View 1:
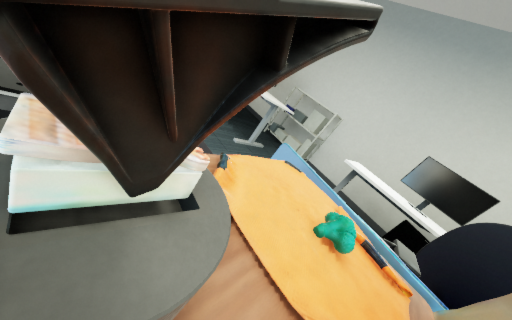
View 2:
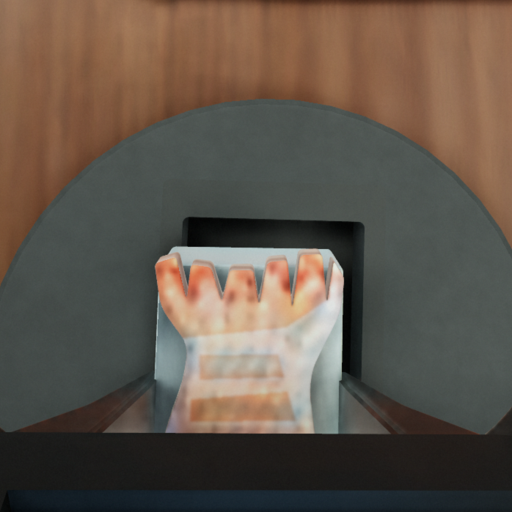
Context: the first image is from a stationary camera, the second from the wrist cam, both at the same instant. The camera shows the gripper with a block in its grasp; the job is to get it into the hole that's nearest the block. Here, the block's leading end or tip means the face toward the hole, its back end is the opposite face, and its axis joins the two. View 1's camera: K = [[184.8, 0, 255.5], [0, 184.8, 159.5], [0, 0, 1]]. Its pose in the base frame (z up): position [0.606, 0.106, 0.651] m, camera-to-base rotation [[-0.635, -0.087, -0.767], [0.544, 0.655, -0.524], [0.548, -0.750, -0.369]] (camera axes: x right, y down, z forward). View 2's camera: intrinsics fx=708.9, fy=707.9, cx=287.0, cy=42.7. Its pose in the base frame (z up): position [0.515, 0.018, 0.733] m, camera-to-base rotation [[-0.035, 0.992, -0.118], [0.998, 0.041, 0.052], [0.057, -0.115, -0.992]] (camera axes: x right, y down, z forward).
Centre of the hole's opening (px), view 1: (126, 185)
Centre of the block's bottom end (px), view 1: (117, 177)
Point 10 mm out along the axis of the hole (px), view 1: (131, 172)
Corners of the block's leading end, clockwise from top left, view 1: (19, 148), (169, 160), (188, 198), (7, 215)
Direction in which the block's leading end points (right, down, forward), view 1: [-0.54, 0.75, 0.37]
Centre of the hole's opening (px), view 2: (268, 384)
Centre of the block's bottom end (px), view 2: (247, 401)
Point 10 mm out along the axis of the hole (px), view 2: (269, 401)
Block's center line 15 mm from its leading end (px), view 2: (246, 430)
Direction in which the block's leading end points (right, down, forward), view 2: [-0.05, 0.11, 0.99]
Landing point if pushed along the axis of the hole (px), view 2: (247, 399)
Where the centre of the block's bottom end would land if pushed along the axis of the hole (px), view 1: (117, 179)

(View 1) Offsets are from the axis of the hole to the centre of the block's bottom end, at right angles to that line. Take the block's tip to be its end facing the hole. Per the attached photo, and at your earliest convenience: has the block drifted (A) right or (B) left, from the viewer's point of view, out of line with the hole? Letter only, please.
B

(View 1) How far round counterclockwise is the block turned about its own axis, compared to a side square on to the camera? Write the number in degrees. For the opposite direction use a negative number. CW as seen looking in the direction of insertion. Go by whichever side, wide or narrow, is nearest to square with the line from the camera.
+20

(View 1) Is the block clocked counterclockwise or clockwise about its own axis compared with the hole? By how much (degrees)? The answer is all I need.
Counterclockwise, 1 degree

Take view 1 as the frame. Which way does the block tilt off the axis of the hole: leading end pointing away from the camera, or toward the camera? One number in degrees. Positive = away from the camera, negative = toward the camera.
0

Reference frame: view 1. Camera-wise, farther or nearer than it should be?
Farther

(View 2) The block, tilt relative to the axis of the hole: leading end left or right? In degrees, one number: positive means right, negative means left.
0
